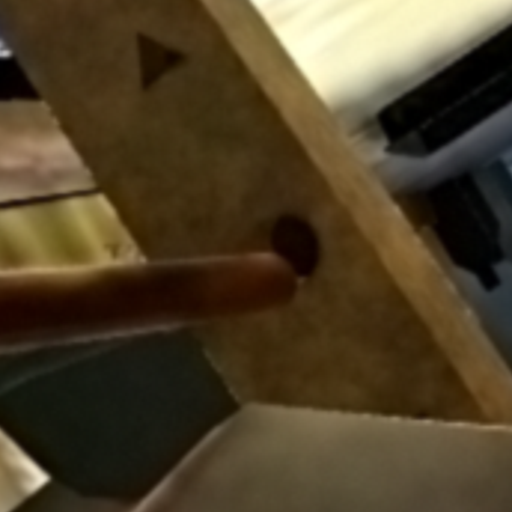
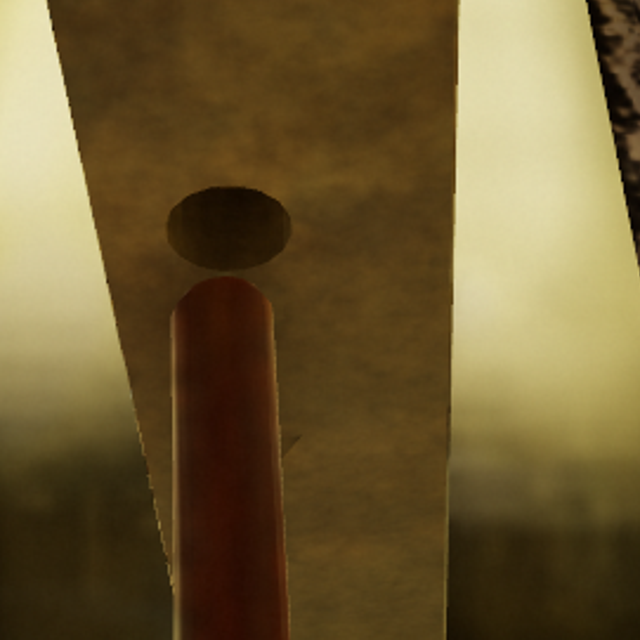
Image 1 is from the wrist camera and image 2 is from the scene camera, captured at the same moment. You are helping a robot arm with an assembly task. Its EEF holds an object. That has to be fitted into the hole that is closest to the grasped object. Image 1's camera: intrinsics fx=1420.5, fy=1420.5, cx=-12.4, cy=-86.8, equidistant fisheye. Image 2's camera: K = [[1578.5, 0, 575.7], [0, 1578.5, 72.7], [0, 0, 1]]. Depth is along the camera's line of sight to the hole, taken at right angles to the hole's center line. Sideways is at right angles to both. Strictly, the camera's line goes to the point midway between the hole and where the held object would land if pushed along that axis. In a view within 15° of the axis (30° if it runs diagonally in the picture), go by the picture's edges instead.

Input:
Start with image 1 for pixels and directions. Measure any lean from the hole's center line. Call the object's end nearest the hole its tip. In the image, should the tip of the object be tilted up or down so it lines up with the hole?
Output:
up
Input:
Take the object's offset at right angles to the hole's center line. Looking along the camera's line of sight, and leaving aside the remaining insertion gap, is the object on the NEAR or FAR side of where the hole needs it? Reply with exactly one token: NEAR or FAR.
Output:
NEAR
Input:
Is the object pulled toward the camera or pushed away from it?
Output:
pulled
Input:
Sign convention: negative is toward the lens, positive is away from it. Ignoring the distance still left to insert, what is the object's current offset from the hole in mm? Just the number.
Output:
-1.1
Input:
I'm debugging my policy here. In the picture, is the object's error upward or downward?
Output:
Downward
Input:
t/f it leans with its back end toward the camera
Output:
false
